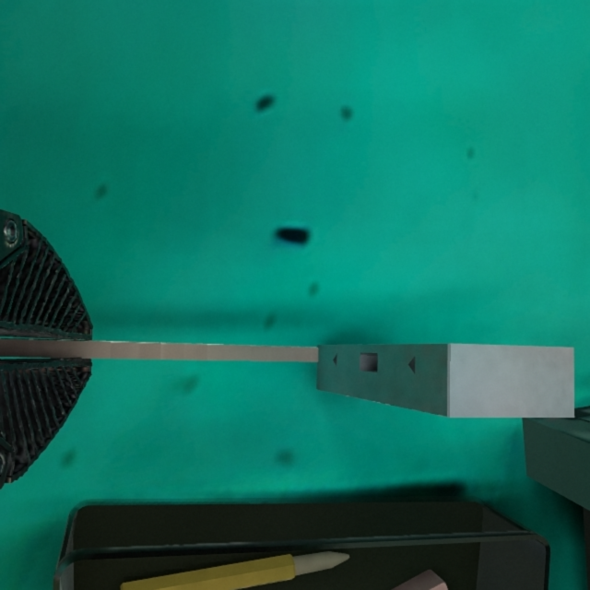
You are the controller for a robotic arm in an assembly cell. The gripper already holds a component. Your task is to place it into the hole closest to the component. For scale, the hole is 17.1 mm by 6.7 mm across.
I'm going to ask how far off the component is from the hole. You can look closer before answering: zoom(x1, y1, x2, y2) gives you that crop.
zoom(140, 180, 410, 450)
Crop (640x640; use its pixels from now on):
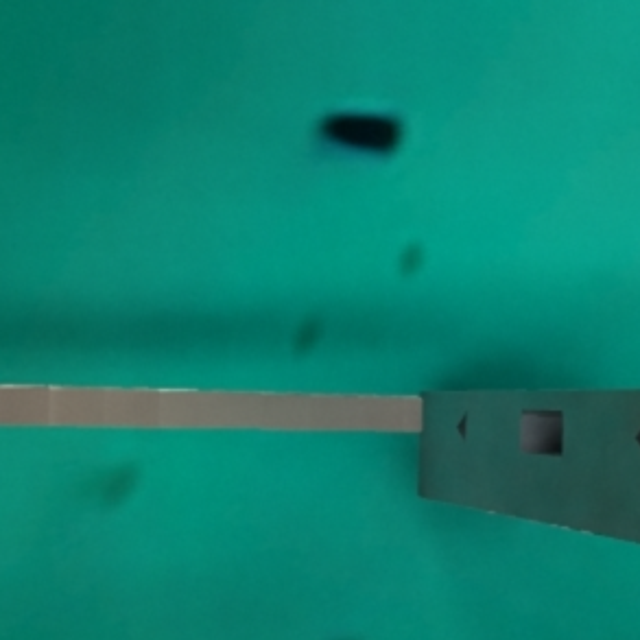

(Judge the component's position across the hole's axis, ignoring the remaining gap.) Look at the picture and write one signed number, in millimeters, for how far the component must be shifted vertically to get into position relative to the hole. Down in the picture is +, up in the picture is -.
+2.3 mm

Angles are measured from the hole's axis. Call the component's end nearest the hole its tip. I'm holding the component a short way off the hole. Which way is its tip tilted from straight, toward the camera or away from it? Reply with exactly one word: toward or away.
away

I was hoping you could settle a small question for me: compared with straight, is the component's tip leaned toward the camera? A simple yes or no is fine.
No

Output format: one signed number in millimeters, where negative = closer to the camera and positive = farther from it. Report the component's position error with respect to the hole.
-2.6

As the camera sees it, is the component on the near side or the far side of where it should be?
the near side

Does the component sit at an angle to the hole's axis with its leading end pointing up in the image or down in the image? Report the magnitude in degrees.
0°

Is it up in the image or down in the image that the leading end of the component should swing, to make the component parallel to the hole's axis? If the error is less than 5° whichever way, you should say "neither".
neither
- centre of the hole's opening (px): (541, 432)
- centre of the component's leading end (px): (400, 413)
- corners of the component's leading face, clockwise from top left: (375, 395), (426, 396), (425, 431), (375, 429)
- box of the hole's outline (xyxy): [520, 409, 563, 456]
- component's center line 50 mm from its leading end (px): (68, 405)
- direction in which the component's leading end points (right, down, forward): [0.88, 0.06, 0.47]

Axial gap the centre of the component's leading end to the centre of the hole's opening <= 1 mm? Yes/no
no
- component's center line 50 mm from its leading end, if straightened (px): (52, 404)
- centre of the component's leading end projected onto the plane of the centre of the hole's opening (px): (547, 417)
